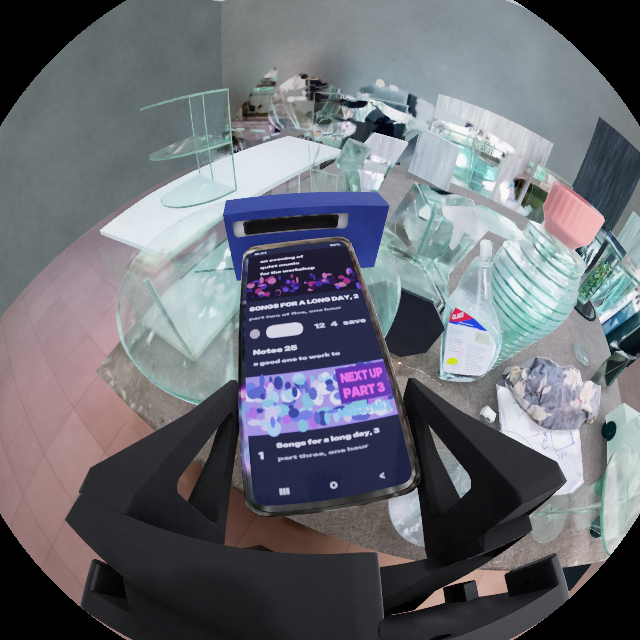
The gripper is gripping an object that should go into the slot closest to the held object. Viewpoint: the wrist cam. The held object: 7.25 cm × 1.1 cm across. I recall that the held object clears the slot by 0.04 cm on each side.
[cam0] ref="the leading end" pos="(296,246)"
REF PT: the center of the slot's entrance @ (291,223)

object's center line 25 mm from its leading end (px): (300,271)
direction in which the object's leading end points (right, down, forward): [-0.15, -0.81, 0.56]
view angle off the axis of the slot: 31.3 degrees
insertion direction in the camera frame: [-0.20, -0.78, 0.59]
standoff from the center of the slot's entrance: 26.7 mm
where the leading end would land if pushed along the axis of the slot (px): (292,226)
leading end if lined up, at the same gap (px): (296,243)

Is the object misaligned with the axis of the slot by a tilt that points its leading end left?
no

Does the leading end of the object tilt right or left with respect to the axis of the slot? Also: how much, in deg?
3.6 degrees right

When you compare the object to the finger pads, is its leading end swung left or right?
left

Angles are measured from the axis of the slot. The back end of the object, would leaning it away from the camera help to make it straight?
No

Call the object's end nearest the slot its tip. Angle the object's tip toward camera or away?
away

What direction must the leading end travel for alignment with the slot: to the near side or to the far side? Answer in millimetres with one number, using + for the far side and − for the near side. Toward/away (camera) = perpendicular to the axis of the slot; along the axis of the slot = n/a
-2.5

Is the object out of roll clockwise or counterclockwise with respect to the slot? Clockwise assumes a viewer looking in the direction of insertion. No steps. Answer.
counterclockwise

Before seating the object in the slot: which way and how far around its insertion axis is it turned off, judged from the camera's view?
counterclockwise 4.5°
